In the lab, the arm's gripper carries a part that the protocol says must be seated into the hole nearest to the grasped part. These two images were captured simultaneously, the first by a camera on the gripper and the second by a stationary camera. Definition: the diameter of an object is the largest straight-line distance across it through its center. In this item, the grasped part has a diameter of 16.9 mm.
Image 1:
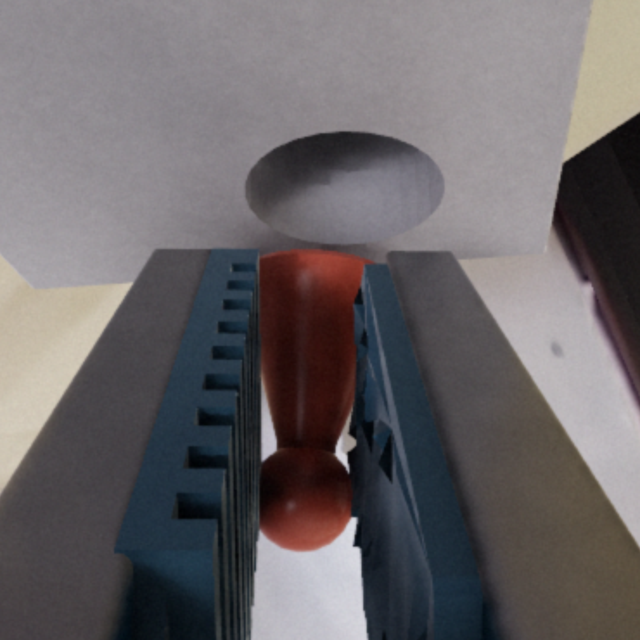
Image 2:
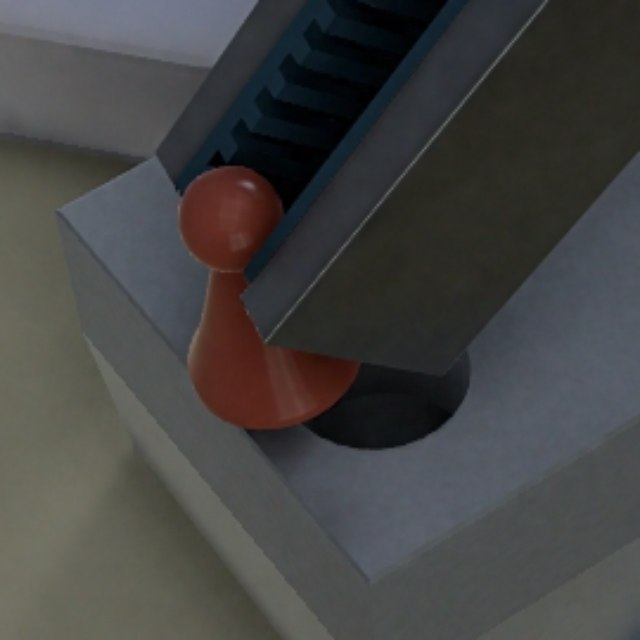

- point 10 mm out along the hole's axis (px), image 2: (369, 309)
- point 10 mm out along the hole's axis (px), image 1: (345, 288)
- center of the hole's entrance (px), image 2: (376, 372)
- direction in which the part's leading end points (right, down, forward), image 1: [0.08, -0.93, 0.36]
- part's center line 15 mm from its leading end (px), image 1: (307, 427)
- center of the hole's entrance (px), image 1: (344, 194)
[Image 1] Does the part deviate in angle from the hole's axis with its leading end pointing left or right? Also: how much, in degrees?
4° right
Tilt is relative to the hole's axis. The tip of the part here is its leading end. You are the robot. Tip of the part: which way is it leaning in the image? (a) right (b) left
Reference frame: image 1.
a
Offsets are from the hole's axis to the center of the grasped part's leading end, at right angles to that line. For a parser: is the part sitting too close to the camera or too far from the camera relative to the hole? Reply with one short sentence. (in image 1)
It is too far from the camera.
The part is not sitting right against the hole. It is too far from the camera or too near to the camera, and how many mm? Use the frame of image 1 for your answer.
Too far from the camera, by 9.1 mm.
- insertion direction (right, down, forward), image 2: [0.09, 0.59, 0.80]
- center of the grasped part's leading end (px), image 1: (319, 282)
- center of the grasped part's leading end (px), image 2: (278, 364)
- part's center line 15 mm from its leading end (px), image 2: (245, 264)
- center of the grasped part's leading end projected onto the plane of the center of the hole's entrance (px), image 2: (282, 392)
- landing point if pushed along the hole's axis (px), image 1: (319, 243)
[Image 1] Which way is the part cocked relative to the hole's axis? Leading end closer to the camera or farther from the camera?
closer
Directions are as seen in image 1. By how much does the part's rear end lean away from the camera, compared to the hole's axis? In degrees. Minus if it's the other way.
5
